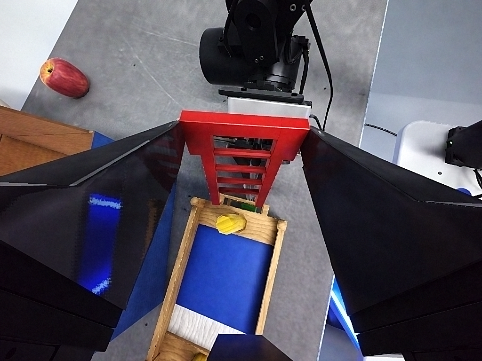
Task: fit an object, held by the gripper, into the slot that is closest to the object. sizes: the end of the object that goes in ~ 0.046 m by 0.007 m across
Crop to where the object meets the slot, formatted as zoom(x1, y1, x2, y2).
zoom(100, 100, 310, 310)
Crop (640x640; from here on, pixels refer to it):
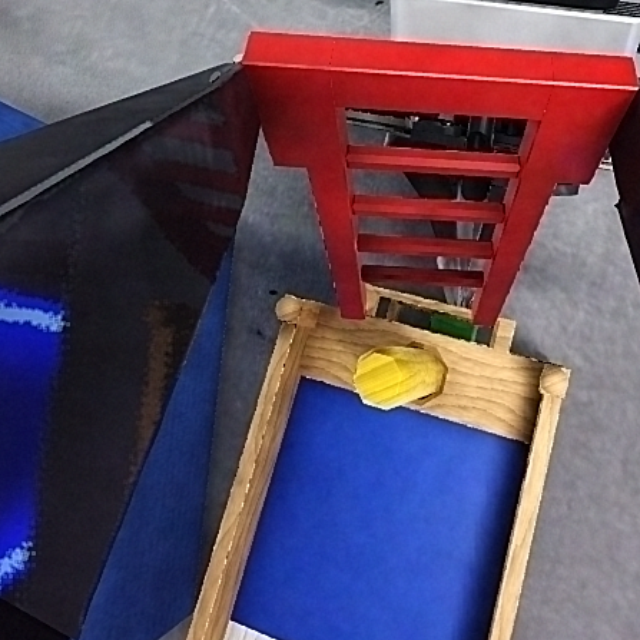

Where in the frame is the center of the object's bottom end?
(418, 317)

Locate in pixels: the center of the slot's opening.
(431, 318)

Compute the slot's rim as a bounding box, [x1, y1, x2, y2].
[369, 292, 496, 346]

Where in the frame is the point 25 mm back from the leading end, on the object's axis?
(421, 282)

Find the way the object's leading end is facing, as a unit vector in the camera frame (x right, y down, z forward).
[-0.05, 0.50, 0.87]

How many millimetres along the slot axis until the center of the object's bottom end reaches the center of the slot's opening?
Hard to tell from nearly end-on: roughly 31 to 53 mm. A look from the side would settle it.

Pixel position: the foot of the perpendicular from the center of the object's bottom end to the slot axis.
(409, 310)

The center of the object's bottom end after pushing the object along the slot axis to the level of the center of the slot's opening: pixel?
(438, 325)

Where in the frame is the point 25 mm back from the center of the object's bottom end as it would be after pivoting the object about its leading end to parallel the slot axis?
(399, 311)

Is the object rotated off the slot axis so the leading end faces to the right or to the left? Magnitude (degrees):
13° left

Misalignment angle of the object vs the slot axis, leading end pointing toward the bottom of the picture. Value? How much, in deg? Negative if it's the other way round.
18

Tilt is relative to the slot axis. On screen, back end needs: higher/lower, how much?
Lower, 18°

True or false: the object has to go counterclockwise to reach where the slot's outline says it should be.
False.

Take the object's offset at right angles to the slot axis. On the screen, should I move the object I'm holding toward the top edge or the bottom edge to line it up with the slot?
top

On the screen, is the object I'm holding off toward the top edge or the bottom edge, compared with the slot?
bottom
